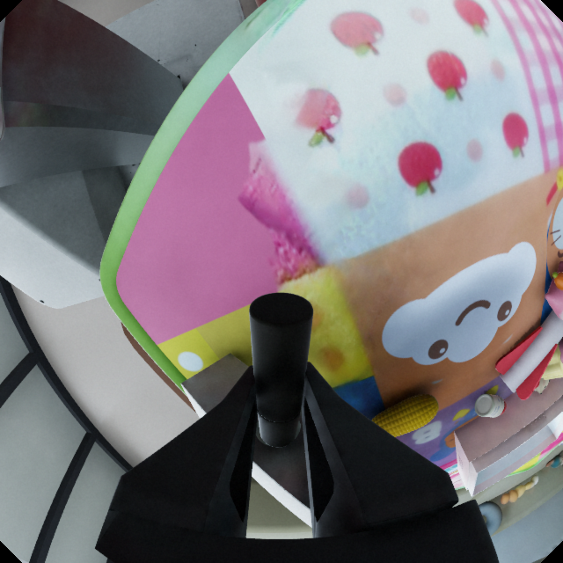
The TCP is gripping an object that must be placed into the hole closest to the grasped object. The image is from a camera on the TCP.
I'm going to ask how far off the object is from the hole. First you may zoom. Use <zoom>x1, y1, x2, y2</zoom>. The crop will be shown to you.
<zoom>200, 340, 370, 510</zoom>
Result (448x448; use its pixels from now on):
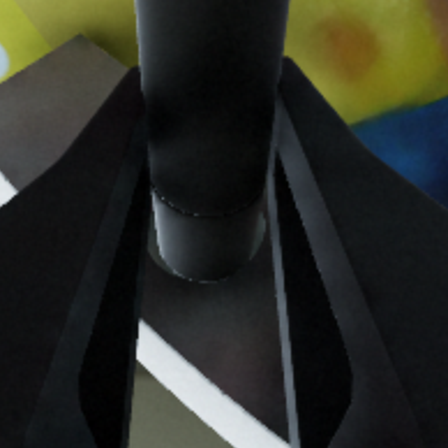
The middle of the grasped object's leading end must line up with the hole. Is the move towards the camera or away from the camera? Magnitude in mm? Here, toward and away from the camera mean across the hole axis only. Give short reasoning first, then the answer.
Leading end at (206, 244), hole at (204, 229)
Gap along the axis ≈ 2.3 mm
Pushed straight in, it lands at (208, 250)
Its miss has a component of 21.4 px towards the camera
Scale that way ≈ 4.13 px/mm
Offset = 21.4 / 4.13 = 5.2 mm
So: 5.2 mm away
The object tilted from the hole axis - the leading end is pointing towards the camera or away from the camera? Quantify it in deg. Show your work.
If it were straight, the object would be seen about 33° from end-on
It's seen about 31° from end-on
Its tail end leans 33 - 31 = 2° towards the camera, so its leading end points away from the camera
So: 2° away
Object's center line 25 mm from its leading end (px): (208, 167)
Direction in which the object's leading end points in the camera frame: [-0.02, 0.90, 0.43]
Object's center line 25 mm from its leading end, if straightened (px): (184, 167)
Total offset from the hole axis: 5.2 mm
